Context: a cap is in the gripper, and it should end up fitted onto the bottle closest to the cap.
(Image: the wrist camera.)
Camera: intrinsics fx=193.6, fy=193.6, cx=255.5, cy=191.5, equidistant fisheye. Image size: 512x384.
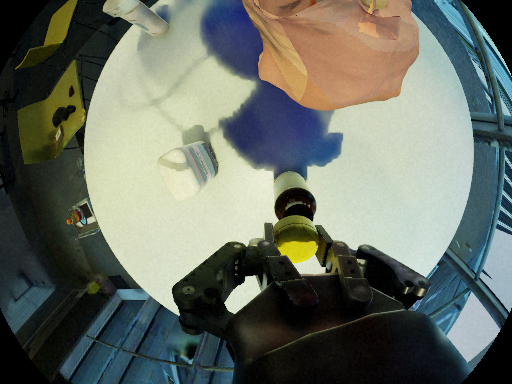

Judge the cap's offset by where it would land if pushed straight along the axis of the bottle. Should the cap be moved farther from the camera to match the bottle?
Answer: Yes
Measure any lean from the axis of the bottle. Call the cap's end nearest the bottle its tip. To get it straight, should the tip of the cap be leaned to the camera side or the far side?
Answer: Lean it 7° to the far side.
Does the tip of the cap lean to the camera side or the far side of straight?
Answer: It leans to the camera side, by 7°.
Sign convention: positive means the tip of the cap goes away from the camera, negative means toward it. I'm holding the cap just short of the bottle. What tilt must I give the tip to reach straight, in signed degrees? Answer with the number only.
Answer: 7
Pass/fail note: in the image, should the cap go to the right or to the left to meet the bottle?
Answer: To the right
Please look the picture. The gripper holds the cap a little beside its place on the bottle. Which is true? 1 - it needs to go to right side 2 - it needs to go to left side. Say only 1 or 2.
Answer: 1
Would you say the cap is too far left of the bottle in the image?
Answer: Yes
